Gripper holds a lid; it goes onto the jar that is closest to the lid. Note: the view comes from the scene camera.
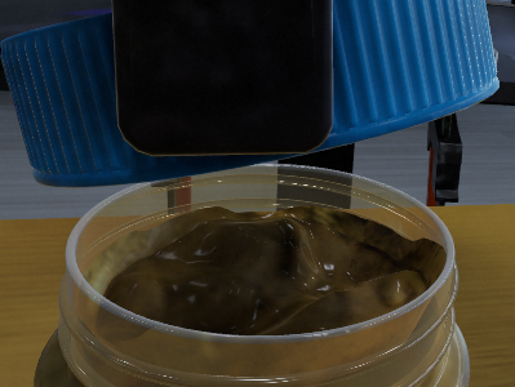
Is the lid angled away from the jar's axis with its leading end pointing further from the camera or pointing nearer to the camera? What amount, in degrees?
Nearer, 11 degrees
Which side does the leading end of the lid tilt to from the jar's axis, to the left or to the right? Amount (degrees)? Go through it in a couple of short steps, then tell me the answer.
Leading end at (281, 122)
10 mm back along its center line: (268, 62)
If it were straight, that would be at (284, 62)
The difference has a component of 16.0 px to the left
At about 6.38 px/mm, that's 16.0 / 6.38 = 2.5 mm
Its upper end leans asin(2.5 / 10) = 14° that way, so its leading end points to the right
So: Right, 14 degrees
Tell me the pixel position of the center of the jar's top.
(273, 229)
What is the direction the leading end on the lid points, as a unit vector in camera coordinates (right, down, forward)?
[0.17, 0.97, 0.19]
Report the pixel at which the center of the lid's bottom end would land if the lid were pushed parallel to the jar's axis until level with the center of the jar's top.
(276, 228)
